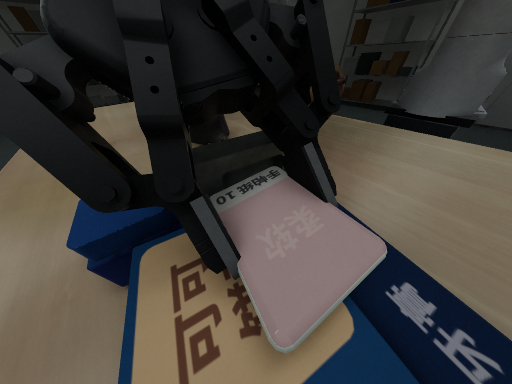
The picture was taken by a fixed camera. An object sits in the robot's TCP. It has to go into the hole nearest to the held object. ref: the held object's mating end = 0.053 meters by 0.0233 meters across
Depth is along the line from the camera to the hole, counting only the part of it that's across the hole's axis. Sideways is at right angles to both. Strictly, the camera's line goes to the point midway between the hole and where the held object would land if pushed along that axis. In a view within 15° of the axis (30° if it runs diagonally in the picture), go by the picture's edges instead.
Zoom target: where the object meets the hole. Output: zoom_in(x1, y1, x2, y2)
zoom_in(100, 60, 390, 350)
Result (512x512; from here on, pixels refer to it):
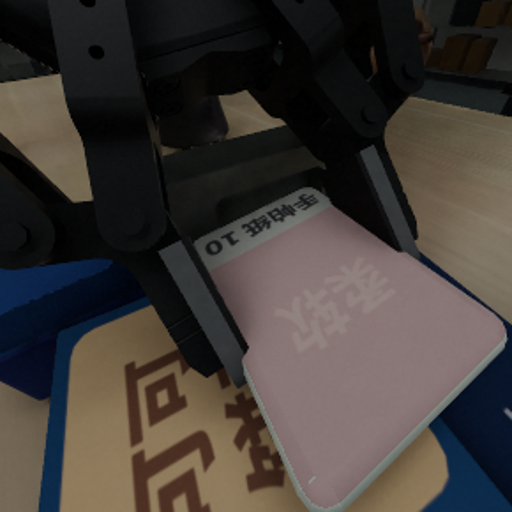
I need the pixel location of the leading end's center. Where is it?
(257, 229)
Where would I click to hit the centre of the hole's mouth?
(274, 204)
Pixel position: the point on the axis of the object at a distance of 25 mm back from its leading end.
(290, 271)
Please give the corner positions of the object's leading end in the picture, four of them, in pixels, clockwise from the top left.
(189, 240), (306, 183), (309, 220), (208, 273)
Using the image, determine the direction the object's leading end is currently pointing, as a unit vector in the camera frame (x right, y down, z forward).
[-0.50, -0.58, 0.64]
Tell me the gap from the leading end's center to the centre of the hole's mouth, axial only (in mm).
13 mm
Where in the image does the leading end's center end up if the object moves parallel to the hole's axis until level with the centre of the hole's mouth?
(243, 212)
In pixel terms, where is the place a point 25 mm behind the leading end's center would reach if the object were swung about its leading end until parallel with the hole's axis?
(291, 270)
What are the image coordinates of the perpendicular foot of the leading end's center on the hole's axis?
(290, 220)
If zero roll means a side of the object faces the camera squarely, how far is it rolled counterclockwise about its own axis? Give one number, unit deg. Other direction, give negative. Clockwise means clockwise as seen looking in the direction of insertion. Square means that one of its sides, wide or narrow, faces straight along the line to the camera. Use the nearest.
-16
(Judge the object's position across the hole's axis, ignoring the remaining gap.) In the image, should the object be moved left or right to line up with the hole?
Right
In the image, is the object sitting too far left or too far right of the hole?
Left
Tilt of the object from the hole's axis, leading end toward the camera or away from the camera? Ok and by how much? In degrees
Toward, 1°
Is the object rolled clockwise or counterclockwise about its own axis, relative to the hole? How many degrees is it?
Counterclockwise, 7°
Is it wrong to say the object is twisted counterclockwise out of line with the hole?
No
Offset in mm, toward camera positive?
10 mm
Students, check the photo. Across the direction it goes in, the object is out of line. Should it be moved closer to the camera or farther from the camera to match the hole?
Farther
